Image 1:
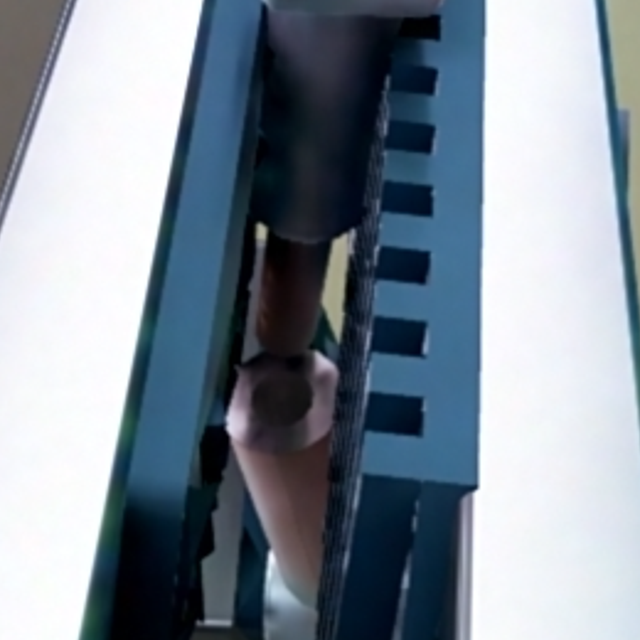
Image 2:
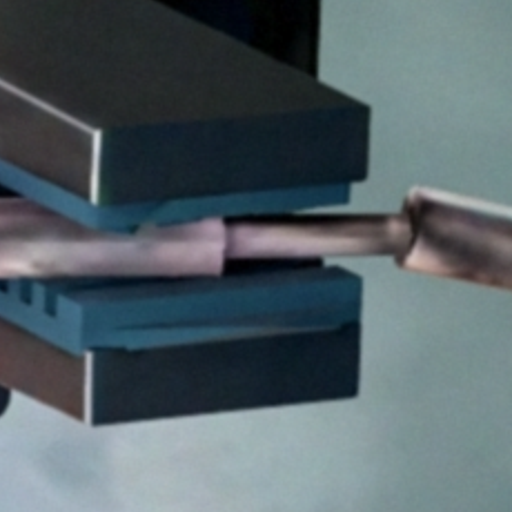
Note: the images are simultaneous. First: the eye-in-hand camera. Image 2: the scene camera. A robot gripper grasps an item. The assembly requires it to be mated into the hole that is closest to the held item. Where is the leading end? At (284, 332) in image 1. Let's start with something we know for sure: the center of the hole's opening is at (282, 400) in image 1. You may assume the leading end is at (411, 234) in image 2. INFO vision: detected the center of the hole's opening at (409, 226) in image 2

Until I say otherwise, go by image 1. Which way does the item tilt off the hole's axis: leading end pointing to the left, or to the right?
Left
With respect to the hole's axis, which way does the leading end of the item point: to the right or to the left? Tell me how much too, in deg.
10 deg left
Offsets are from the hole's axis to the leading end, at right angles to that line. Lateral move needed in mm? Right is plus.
-1 mm
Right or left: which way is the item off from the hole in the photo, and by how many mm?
Right, 1 mm
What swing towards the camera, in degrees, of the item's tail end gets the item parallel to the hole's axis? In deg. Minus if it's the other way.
-4
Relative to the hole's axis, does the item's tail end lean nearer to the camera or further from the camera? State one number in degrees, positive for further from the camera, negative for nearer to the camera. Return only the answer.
-4
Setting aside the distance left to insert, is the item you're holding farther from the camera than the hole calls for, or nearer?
Farther
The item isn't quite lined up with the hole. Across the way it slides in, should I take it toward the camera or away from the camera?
toward
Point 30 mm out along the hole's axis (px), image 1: (199, 60)
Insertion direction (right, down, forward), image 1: [0.04, 0.64, 0.76]
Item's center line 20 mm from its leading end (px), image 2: (149, 236)
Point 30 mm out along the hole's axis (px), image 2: (29, 156)
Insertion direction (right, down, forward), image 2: [0.97, 0.17, 0.14]
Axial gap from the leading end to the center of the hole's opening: 1 mm
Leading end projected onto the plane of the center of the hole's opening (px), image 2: (418, 235)
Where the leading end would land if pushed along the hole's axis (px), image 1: (285, 338)
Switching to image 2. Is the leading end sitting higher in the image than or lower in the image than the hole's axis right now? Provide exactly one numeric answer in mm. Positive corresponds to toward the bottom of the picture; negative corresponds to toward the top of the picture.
1
